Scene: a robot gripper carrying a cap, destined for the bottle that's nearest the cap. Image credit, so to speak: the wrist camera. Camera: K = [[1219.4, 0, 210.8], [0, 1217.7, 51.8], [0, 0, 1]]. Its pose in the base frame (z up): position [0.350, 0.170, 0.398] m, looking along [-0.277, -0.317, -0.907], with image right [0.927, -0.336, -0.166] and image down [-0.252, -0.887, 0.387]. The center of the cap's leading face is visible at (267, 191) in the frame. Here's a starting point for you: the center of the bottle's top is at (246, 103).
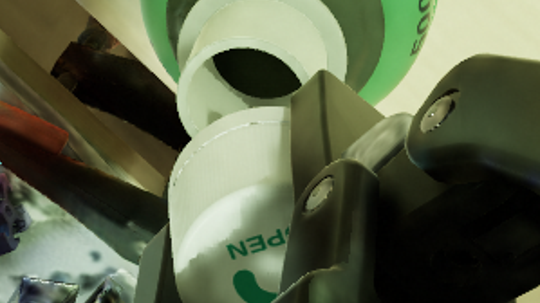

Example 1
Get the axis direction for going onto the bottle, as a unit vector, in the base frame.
[0.00, 0.00, -1.00]

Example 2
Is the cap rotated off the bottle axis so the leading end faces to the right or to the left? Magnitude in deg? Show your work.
Leading end at (267, 191)
20 mm back along its center line: (279, 270)
If it were straight, that would be at (249, 261)
The difference has a component of 31.4 px to the right
At about 7.14 px/mm, that's 31.4 / 7.14 = 4.4 mm
Its back end leans asin(4.4 / 20) = 13° that way, so its leading end points to the left
So: 13 degrees left

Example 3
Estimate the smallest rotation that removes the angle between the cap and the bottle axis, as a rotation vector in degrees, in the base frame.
[-8, -10, 0]

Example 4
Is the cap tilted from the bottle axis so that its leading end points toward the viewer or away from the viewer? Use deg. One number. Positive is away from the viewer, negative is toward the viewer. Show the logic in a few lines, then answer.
Leading end at (267, 191)
20 mm back along its center line: (279, 270)
If it were straight, that would be at (249, 261)
The difference has a component of 1.7 px away from the viewer
At about 5.99 px/mm, that's 1.7 / 5.99 = 0.3 mm
Its back end leans asin(0.3 / 20) = 1° that way, so its leading end points toward the viewer
So: -1

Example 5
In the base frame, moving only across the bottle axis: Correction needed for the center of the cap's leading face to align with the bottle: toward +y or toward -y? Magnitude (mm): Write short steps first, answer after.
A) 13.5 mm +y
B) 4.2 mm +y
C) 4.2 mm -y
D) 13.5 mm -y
Move to the right ≈ -7.4 mm, along [0.83, -0.55, 0.00]
Move away from the viewer ≈ -0.2 mm, along [-0.55, -0.83, 0.00]
y: -7.4 × -0.55 + -0.2 × -0.83 = 4.2 mm
So: B

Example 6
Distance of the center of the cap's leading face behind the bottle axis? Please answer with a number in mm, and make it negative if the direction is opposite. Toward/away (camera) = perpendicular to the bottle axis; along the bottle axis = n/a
0.2

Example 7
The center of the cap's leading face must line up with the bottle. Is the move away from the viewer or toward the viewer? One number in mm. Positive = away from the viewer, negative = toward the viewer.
-0.2

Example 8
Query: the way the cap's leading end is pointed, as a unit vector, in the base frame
[-0.18, 0.13, -0.98]
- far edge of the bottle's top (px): (229, 164)
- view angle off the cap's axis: 34 degrees
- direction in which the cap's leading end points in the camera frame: [-0.05, -0.45, 0.89]
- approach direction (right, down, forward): [0.17, -0.39, 0.91]
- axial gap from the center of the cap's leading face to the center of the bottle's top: 26.9 mm
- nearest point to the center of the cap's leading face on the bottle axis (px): (221, 176)
